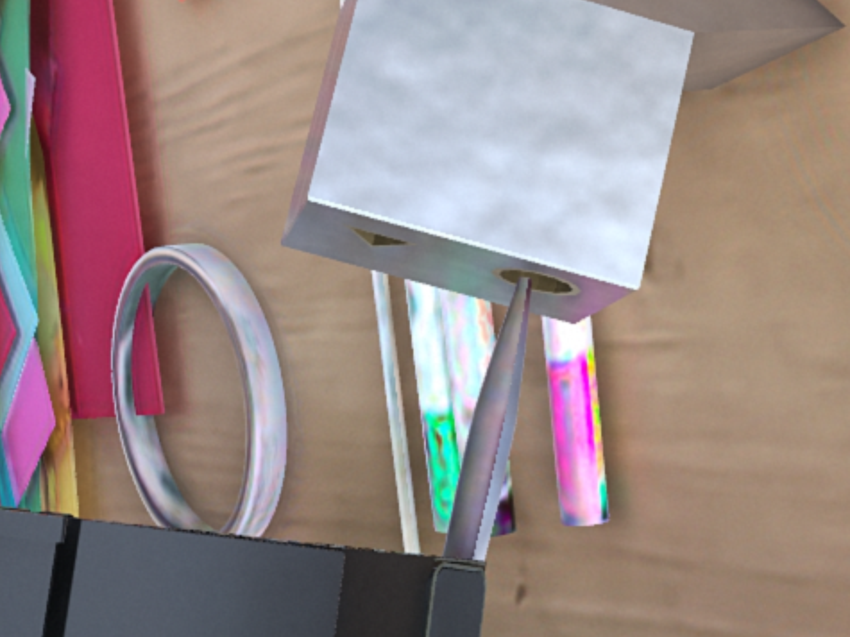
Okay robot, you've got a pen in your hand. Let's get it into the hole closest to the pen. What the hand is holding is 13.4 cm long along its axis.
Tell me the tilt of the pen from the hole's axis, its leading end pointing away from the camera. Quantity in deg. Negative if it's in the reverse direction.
1

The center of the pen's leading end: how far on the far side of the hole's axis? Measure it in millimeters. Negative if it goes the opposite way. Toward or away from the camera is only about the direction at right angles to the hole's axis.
-1.7

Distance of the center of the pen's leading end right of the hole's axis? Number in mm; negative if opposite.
-1.7

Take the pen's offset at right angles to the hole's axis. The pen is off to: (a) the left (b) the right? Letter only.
a

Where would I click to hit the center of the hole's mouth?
[535, 281]

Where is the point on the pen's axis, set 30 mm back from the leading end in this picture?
[483, 464]

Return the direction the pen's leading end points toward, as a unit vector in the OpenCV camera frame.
[0.22, -0.95, 0.21]

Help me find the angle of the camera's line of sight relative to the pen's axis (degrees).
77°

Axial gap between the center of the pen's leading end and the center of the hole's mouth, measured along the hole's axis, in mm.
0.3 mm

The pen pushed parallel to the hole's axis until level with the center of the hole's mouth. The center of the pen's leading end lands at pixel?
[525, 277]

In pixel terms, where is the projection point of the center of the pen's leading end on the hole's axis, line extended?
[535, 283]

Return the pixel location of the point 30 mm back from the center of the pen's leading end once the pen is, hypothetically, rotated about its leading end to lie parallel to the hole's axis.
[483, 464]
